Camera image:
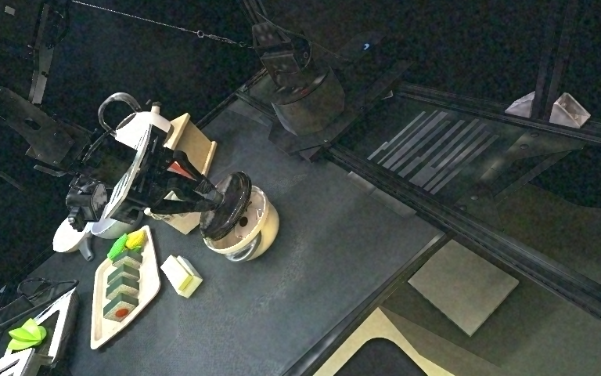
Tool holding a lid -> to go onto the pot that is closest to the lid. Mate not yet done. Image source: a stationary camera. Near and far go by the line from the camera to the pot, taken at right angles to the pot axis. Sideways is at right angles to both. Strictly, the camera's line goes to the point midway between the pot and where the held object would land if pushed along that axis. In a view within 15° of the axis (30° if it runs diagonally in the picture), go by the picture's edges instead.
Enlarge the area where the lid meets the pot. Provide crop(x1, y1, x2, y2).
crop(170, 150, 300, 280)
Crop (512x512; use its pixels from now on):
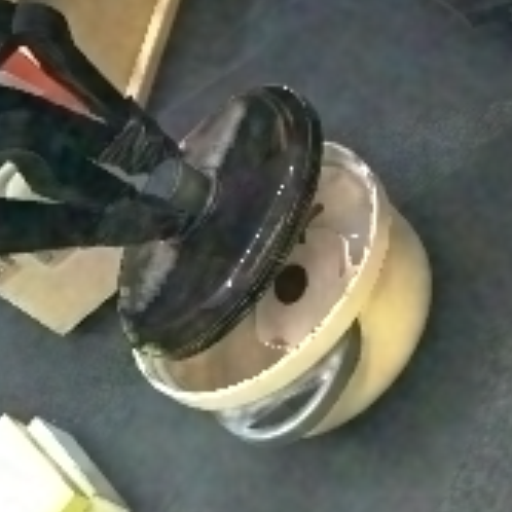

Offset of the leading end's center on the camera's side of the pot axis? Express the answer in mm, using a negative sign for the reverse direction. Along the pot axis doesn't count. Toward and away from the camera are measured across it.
-9.9

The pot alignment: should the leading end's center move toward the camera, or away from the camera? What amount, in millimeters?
Toward, 9.9 mm

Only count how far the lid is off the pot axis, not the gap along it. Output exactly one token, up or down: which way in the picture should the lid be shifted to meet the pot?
down

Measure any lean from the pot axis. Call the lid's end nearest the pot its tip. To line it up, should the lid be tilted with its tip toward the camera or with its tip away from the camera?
Tilt it 7° with its tip away from the camera.

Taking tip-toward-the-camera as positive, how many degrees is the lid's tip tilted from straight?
7 degrees

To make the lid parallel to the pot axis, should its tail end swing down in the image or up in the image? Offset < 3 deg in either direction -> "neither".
Up

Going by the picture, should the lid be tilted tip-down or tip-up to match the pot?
tip-down

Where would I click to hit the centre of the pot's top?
(250, 259)

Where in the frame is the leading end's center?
(224, 220)

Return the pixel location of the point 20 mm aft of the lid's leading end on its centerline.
(180, 198)

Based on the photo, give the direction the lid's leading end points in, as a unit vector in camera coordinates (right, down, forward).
[0.65, 0.46, 0.61]

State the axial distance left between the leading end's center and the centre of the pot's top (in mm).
14.8 mm

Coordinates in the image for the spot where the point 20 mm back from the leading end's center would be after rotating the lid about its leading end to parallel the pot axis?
(190, 191)
